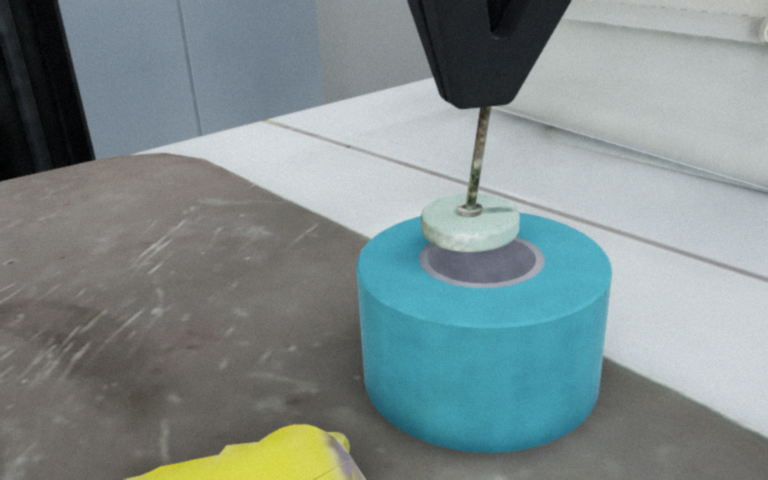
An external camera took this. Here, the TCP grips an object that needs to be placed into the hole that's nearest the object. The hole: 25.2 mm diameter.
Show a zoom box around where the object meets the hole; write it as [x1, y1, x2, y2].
[360, 80, 610, 330]
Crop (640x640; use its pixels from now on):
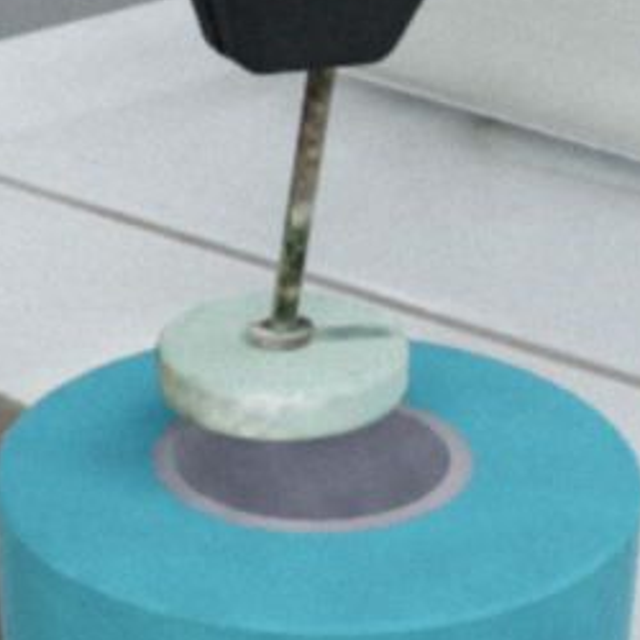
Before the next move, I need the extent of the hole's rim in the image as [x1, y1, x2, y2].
[173, 395, 450, 520]
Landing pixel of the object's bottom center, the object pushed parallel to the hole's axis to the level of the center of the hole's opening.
(280, 437)
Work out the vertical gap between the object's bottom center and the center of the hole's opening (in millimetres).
5.4 mm
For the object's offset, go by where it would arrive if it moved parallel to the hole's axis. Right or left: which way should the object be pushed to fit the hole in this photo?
It should be pushed to the right.
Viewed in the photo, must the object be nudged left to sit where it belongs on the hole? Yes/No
No
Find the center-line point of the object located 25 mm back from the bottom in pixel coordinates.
(281, 124)
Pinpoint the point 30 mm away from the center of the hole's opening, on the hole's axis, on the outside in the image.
(315, 137)
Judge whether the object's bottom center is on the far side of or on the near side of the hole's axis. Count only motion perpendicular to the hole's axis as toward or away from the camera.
Far side
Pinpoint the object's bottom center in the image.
(281, 384)
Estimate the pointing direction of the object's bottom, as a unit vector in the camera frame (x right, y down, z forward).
[0.06, 0.89, 0.46]
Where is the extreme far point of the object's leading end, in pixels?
(282, 331)
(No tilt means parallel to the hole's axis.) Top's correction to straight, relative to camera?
2° away from the camera.
